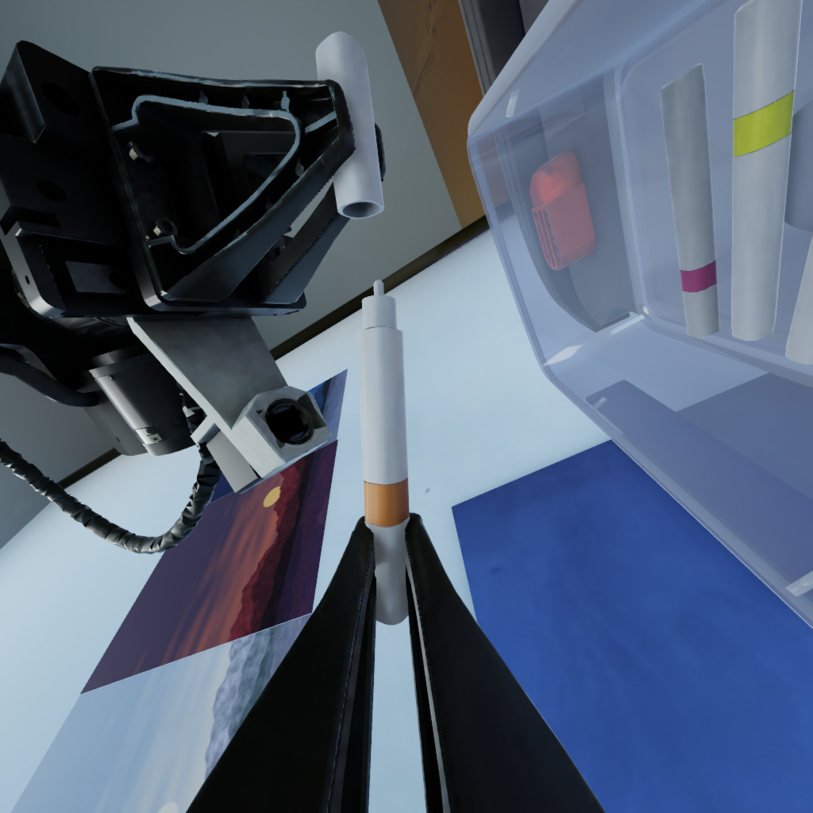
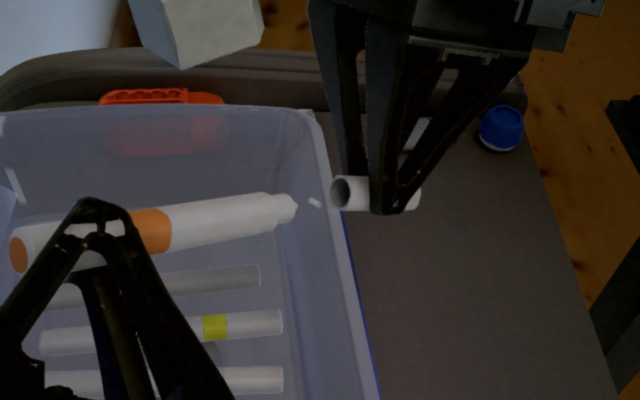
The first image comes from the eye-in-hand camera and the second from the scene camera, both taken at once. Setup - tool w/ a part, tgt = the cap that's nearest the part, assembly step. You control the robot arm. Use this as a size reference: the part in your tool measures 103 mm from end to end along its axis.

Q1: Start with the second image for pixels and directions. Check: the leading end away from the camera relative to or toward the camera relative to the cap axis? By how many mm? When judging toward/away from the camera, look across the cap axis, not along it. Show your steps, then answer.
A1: The second image: leading end at (296, 205), cap at (340, 192)
The first image: leading end at (378, 280), cap at (361, 210)
Let g be the gap along the axis, d the offset away from the second image's camera, and s the offset downward in the second image
s ≈ 5.0 mm
In the second image it looks 15.4 mm out along the axis: 0.77 g + 0.63 d - 0.01 s = 15.4
In the first image it looks 2.3 mm across the axis (right is positive): 0.82 d + 0.57 s = 2.3
Solving: g = 20.6 mm, d = -0.7 mm
So: Toward, 0.7 mm

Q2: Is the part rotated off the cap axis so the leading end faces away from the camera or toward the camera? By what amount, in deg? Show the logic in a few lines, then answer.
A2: If it were straight, the part would be seen about 54° from end-on
It's seen about 43° from end-on
Its rear end leans 54 - 43 = 11° toward the camera, so its leading end points away from the camera
So: Away, 11 degrees

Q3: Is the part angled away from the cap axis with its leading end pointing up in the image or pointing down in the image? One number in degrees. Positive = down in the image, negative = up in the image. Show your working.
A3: Leading end at (296, 205)
50 mm back along its center line: (185, 225)
If it were straight, that would be at (166, 204)
The difference has a component of 19.9 px down in the image
At about 3.25 px/mm, that's 19.9 / 3.25 = 6.1 mm
Its rear end leans asin(6.1 / 50) = 7° that way, so its leading end points up in the image
So: -7
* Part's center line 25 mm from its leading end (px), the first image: (381, 363)
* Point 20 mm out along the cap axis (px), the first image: (370, 281)
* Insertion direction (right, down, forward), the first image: [-0.11, -0.96, -0.25]
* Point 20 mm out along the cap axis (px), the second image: (296, 191)
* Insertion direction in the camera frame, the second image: [0.79, 0.01, 0.61]
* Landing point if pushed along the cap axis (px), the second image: (341, 206)
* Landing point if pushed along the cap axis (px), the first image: (368, 202)

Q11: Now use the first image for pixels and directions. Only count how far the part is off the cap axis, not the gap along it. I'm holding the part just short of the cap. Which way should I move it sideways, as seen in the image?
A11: Left.

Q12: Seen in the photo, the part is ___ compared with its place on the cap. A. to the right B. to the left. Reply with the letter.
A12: A
